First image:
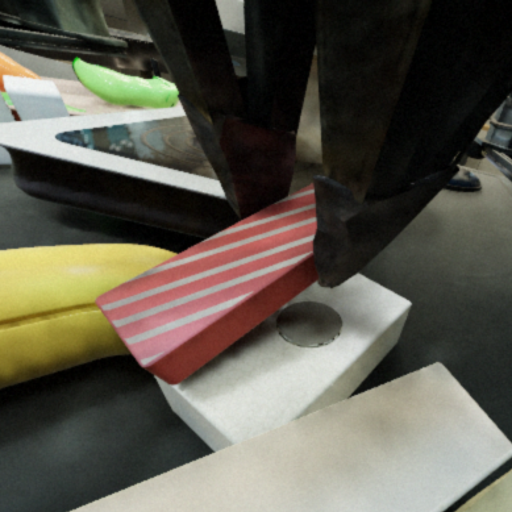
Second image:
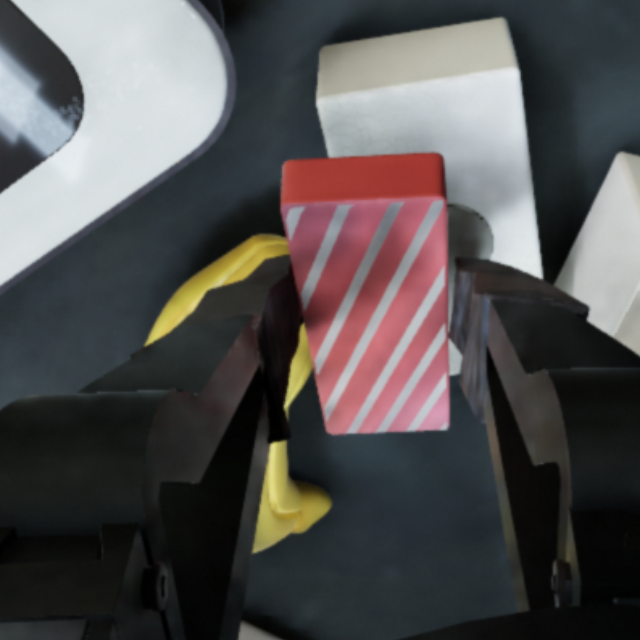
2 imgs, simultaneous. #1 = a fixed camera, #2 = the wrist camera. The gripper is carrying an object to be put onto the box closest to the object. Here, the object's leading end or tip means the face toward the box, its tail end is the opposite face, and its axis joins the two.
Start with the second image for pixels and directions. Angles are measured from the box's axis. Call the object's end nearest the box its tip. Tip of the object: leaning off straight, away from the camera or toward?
Toward
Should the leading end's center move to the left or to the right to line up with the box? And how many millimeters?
Right, 13.1 mm
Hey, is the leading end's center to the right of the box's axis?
No
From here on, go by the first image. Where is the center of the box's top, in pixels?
(310, 321)
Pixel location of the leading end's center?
(282, 263)
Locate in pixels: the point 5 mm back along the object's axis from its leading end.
(277, 249)
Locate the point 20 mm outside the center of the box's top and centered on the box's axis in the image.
(315, 262)
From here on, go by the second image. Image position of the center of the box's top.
(445, 247)
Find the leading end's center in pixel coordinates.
(376, 290)
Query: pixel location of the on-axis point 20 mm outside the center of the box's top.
(452, 315)
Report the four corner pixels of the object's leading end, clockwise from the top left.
(281, 158), (443, 149), (447, 389), (327, 394)
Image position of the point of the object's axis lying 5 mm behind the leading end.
(377, 314)
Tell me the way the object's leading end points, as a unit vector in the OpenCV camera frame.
[-0.02, -0.78, 0.63]
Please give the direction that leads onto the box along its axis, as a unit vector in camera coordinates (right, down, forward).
[0.00, -0.56, 0.83]
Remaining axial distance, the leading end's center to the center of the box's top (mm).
12.5 mm
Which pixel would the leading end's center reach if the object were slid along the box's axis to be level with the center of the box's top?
(376, 249)
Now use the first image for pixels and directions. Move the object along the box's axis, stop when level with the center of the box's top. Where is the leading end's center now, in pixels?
(283, 298)
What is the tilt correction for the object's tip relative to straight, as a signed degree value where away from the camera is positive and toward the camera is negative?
-11°
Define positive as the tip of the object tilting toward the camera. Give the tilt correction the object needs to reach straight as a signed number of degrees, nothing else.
11
